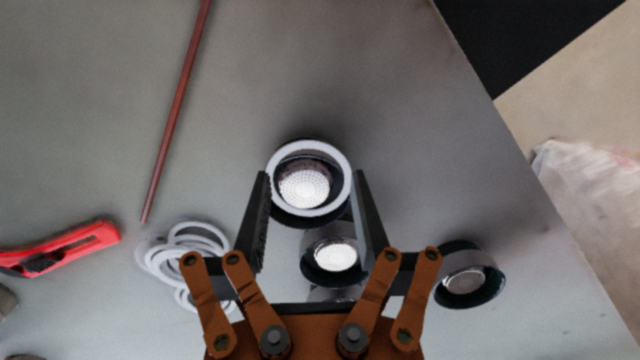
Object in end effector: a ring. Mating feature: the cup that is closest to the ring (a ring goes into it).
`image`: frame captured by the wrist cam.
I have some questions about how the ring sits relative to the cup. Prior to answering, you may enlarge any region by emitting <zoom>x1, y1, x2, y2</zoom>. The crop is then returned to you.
<zoom>220, 80, 430, 290</zoom>
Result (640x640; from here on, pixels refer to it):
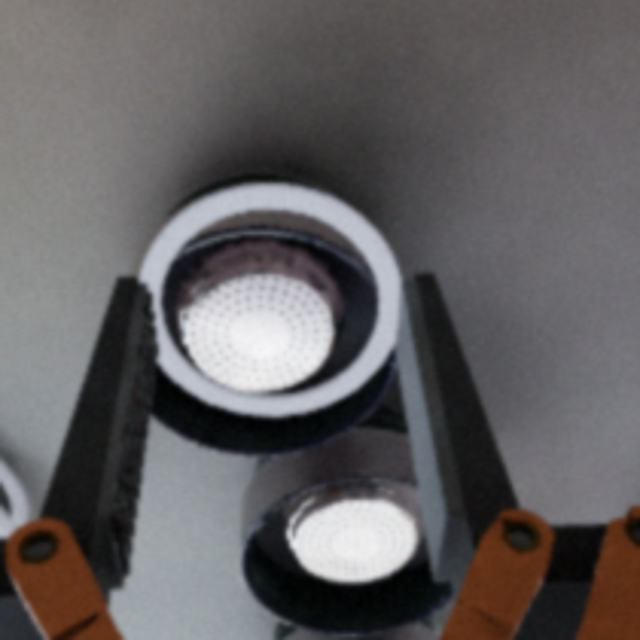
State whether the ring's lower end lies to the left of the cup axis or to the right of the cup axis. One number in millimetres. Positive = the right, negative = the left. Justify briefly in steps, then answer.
Leading end at (270, 305), cup at (260, 352)
Gap along the axis ≈ 4.9 mm
Pushed straight in, it lands at (270, 293)
Its miss has a component of 10.4 px to the right
Scale that way ≈ 4.31 px/mm
Offset = 10.4 / 4.31 = 2.4 mm
Answer: +2.4
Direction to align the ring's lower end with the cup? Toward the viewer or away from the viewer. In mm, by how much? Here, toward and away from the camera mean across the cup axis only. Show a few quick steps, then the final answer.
Leading end at (270, 305), cup at (260, 352)
Gap along the axis ≈ 4.9 mm
Pushed straight in, it lands at (270, 293)
Its miss has a component of 58.8 px toward the viewer
Scale that way ≈ 3.53 px/mm
Offset = 58.8 / 3.53 = 16.7 mm
Answer: 16.7 mm away
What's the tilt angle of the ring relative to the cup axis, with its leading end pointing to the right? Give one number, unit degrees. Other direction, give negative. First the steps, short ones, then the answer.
Leading end at (270, 305)
10 mm back along its center line: (270, 329)
If it were straight, that would be at (271, 331)
The difference has a component of 1.0 px to the left
At about 4.7 px/mm, that's 1.0 / 4.7 = 0.2 mm
Its rear end leans asin(0.2 / 10) = 1° that way, so its leading end points to the right
Answer: +1
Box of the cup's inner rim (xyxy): [122, 233, 395, 452]
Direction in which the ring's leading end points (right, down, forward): [-0.02, -0.50, 0.87]
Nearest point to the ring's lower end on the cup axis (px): (260, 365)
